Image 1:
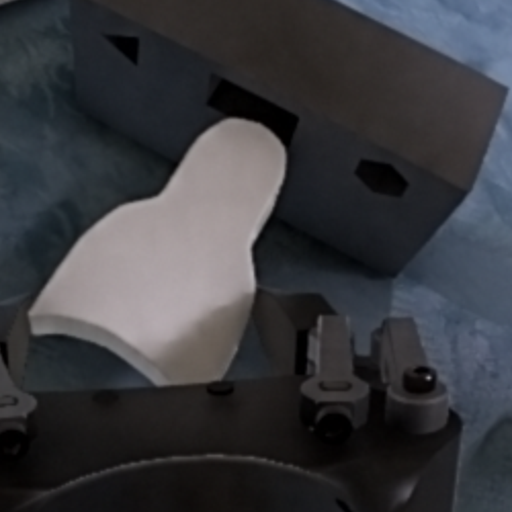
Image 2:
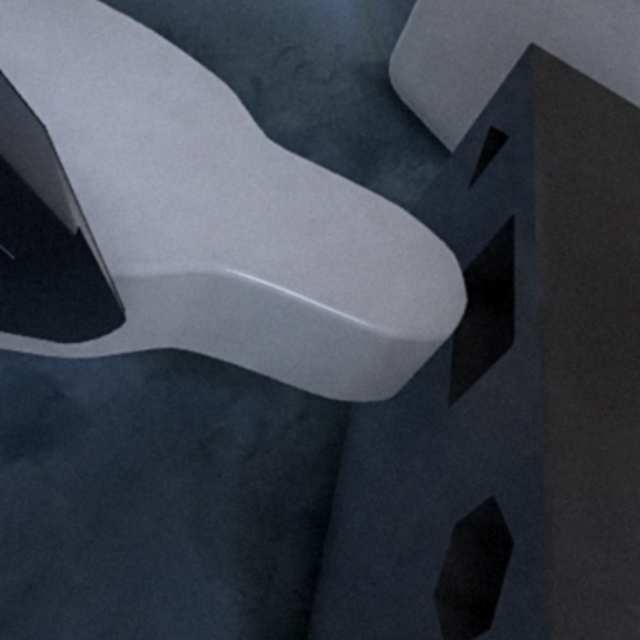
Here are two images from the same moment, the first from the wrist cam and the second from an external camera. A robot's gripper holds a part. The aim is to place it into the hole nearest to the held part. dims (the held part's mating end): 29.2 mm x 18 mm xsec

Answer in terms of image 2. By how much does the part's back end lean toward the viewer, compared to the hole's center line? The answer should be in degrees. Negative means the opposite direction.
0
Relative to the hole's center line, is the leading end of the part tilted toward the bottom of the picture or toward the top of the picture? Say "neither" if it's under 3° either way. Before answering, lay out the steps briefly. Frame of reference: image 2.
Leading end at (441, 331)
50 mm back along its center line: (141, 194)
If it were straight, that would be at (138, 200)
The difference has a component of 7.1 px toward the top of the picture
At about 7.0 px/mm, that's 7.1 / 7.0 = 1.0 mm
Its back end leans asin(1.0 / 50) = 1° that way, so its leading end points toward the bottom of the picture
Answer: neither
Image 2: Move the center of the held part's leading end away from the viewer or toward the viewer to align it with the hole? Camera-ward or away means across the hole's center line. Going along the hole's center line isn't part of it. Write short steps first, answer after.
Image 2: leading end at (441, 331), hole at (482, 307)
Image 1: leading end at (257, 138), hole at (250, 110)
Let g be the gap along the axis, d the offset away from image 2's camera, and s the offset downward in image 2
s ≈ 6.6 mm
In image 2 it looks 4.6 mm out along the axis: 0.93 g + 0.36 d - 0.01 s = 4.6
In image 1 it looks 6.4 mm across the axis (right is positive): -0.61 d + 0.79 s = 6.4
Solving: g = 5.8 mm, d = -1.9 mm
Answer: away
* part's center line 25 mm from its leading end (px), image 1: (219, 199)
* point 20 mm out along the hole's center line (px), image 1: (220, 158)
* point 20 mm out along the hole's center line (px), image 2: (377, 259)
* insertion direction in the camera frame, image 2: [0.86, 0.39, 0.33]
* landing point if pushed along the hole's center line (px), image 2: (470, 344)
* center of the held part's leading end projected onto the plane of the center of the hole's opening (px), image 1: (265, 124)
